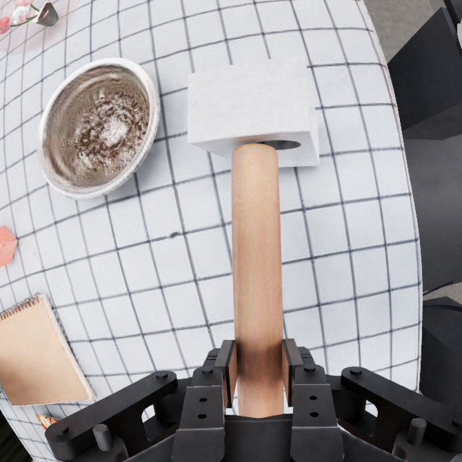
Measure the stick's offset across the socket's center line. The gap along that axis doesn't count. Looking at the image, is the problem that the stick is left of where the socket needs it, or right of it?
It's left of it.
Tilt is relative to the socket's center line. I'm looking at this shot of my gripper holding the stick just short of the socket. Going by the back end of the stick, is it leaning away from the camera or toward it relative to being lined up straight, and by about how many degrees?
Toward the camera, 13°
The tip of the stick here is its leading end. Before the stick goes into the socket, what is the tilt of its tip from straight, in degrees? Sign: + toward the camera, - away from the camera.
-13°
